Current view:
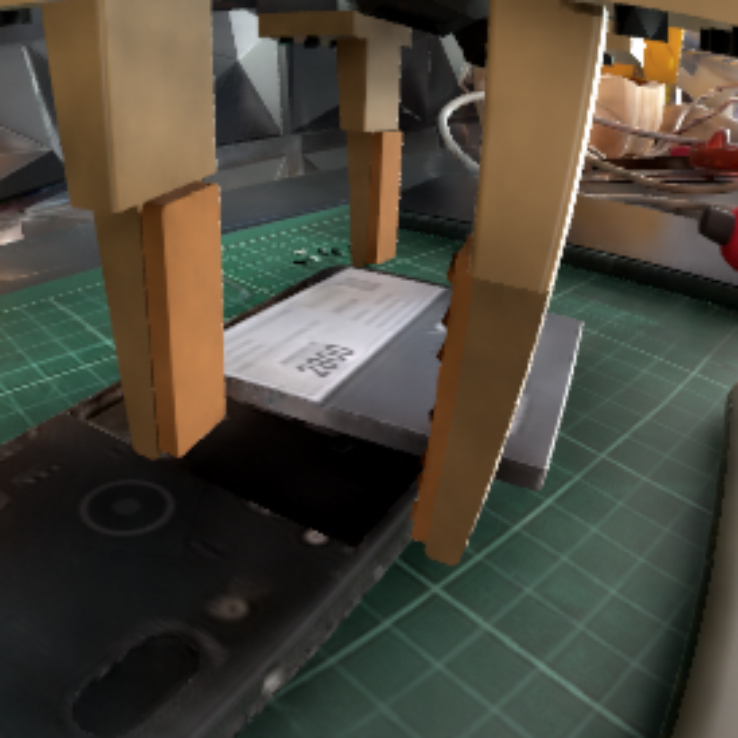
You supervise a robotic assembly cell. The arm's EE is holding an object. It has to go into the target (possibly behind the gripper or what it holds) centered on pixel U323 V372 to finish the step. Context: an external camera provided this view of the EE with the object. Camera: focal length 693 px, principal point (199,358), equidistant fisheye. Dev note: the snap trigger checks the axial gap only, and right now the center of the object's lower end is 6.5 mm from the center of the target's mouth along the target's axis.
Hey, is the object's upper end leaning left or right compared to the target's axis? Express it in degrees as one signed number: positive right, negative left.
5
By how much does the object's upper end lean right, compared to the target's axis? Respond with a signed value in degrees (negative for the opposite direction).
5
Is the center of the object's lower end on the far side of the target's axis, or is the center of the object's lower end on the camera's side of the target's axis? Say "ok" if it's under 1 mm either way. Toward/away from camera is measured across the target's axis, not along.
Camera's side
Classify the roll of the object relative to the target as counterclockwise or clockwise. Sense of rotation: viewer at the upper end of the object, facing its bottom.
Counterclockwise
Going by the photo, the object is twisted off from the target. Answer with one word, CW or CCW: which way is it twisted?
CCW
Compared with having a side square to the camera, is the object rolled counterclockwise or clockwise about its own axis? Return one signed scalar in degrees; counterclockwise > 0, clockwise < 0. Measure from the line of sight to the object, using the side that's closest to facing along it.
-13
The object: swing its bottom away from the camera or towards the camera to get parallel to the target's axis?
Away
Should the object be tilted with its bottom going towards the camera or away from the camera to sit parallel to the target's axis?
Away
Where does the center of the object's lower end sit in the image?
(416,353)
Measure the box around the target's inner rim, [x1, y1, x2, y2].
[64, 280, 532, 549]
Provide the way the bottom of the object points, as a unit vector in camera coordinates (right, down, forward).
[-0.04, 0.92, 0.39]
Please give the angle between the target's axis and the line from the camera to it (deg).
62
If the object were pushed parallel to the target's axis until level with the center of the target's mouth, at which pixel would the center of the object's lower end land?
(414,383)
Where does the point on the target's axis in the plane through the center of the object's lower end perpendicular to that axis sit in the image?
(324,342)
